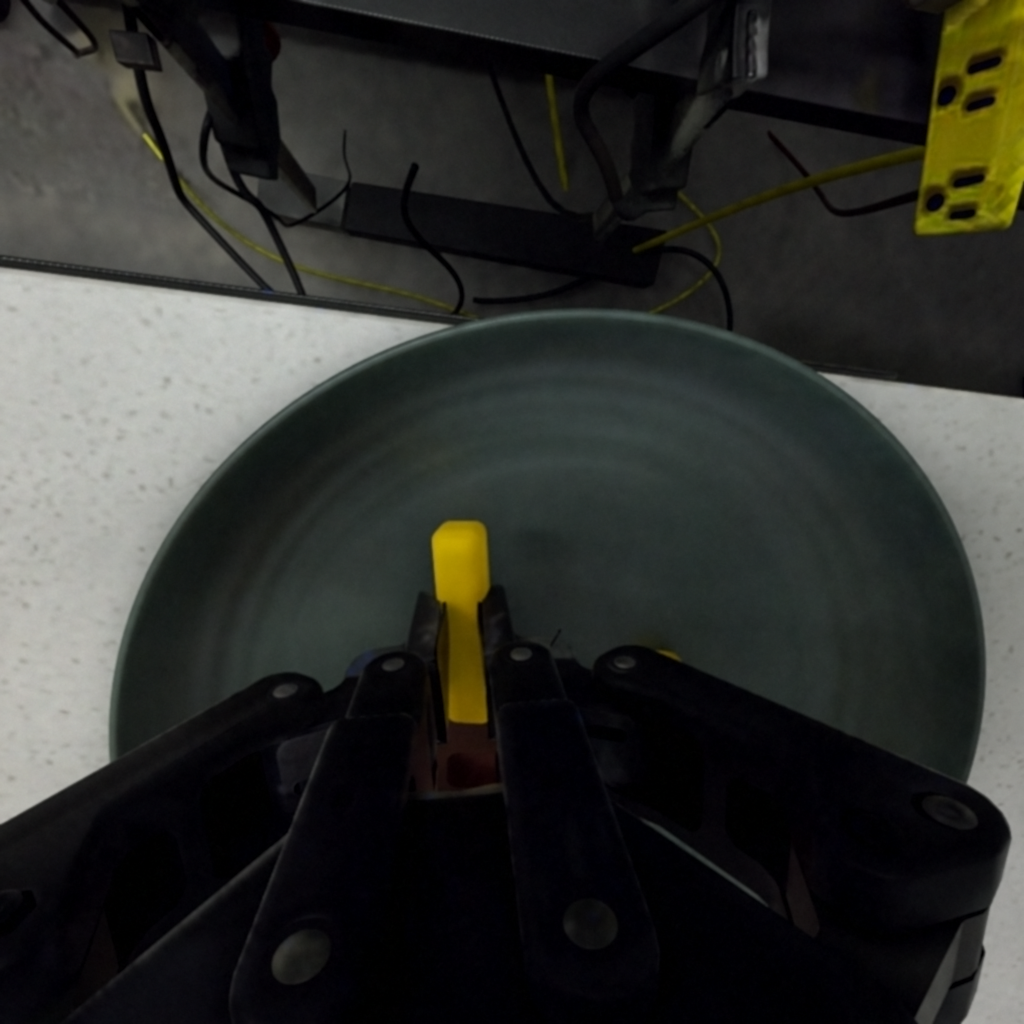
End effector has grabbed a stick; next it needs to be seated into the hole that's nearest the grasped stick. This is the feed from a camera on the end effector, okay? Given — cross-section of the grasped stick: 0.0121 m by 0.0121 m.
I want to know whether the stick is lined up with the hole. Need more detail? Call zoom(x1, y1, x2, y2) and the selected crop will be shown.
zoom(350, 530, 680, 860)
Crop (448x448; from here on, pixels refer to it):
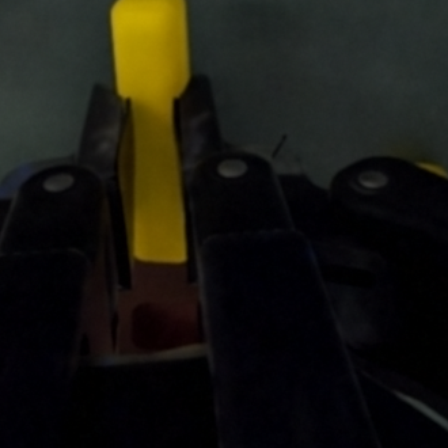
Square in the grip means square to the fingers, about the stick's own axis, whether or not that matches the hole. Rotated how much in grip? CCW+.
-13°
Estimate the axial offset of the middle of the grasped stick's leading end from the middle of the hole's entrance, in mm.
13.1 mm
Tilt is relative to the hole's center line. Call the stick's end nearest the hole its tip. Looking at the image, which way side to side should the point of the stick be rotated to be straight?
Left
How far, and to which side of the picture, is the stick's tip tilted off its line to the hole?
6° to the right
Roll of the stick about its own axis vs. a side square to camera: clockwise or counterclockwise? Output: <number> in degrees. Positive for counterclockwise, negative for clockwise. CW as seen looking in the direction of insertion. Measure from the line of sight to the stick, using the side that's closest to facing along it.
-15
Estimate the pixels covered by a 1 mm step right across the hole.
5.1
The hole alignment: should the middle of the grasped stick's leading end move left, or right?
Right
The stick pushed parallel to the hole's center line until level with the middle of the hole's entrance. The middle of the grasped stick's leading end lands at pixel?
(163, 307)
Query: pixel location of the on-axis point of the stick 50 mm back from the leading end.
(149, 7)
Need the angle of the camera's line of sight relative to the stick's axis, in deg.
56 deg
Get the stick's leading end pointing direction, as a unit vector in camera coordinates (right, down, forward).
[0.04, 0.96, 0.26]
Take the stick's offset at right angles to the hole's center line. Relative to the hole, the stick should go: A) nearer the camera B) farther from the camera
A
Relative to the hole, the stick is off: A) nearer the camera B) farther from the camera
B
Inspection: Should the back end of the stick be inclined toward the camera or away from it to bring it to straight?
The back end should be inclined 2° away from the camera.
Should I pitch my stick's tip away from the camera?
No.
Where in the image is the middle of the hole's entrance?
(166, 325)
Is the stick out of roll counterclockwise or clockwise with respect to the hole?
Clockwise
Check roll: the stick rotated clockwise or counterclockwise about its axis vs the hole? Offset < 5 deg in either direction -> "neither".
Clockwise
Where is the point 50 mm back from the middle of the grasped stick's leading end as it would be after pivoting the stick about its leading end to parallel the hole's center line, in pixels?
(177, 5)
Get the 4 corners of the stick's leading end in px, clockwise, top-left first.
(145, 231), (199, 233), (188, 268), (131, 265)
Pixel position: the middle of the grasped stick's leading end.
(166, 249)
